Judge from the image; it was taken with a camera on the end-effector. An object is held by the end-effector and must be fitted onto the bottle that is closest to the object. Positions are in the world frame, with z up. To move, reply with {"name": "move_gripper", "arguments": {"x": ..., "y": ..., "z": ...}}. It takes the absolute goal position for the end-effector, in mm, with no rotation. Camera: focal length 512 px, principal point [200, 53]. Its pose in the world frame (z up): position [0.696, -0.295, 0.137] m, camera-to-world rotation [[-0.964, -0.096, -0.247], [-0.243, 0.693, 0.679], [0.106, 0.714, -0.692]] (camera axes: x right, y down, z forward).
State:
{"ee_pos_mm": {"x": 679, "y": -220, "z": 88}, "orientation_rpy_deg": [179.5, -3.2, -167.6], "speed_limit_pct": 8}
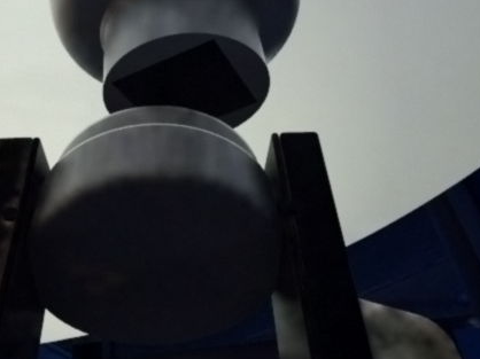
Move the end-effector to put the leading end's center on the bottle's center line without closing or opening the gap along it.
{"name": "move_gripper", "arguments": {"x": 674, "y": -228, "z": 88}}

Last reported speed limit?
8%
